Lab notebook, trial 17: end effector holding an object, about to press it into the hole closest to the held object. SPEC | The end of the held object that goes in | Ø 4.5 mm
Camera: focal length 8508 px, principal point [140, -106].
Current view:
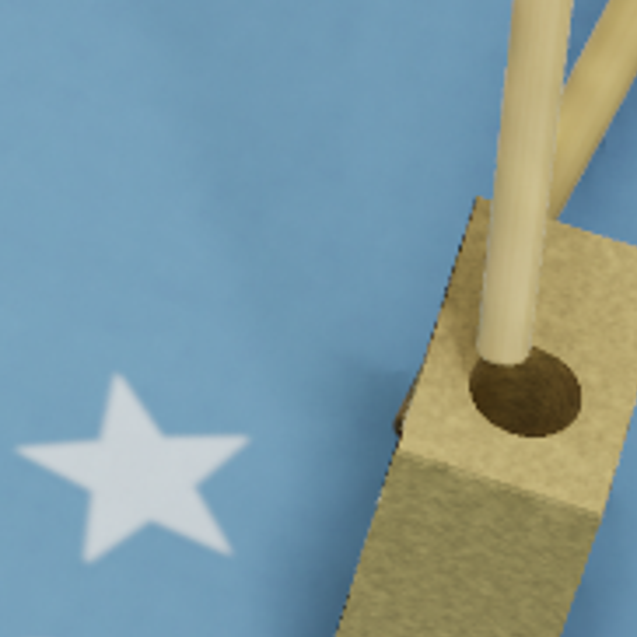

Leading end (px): [502, 355]
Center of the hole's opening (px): [525, 391]
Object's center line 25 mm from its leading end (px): [534, 77]
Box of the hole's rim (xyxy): [468, 345, 581, 437]
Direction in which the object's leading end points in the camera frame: [-0.08, 0.89, 0.45]
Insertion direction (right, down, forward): [-0.17, 0.64, 0.75]
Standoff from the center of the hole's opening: 4.5 mm
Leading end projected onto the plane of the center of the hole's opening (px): [491, 389]
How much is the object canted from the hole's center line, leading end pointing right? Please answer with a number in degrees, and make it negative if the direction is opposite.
10
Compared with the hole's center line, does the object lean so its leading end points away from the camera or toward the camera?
Toward
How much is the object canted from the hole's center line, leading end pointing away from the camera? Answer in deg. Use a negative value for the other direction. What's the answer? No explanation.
-21
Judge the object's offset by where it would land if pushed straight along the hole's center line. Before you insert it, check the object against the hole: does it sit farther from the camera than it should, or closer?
Closer
